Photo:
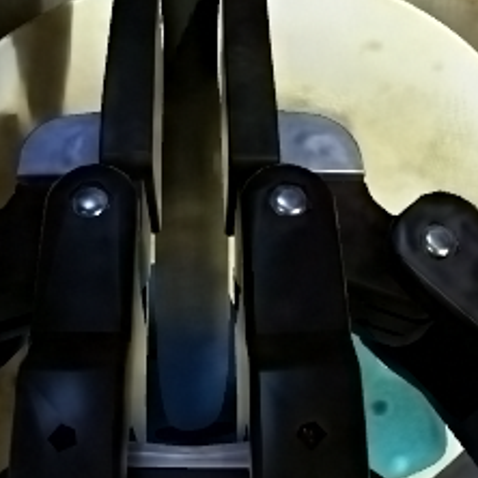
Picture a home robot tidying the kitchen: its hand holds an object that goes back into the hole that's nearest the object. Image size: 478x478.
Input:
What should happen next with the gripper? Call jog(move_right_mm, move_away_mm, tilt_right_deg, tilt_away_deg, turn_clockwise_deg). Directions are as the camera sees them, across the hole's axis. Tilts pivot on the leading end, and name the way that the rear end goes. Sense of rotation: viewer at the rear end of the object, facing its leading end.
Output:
jog(0.5, 0.1, 0, 6, 0)
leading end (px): (193, 429)
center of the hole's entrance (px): (195, 431)
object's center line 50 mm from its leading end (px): (194, 278)
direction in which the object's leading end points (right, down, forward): [0.02, 0.80, 0.60]
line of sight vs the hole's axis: 46 degrees
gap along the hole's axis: 0.001 m
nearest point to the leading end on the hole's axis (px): (195, 429)
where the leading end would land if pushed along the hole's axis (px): (193, 431)
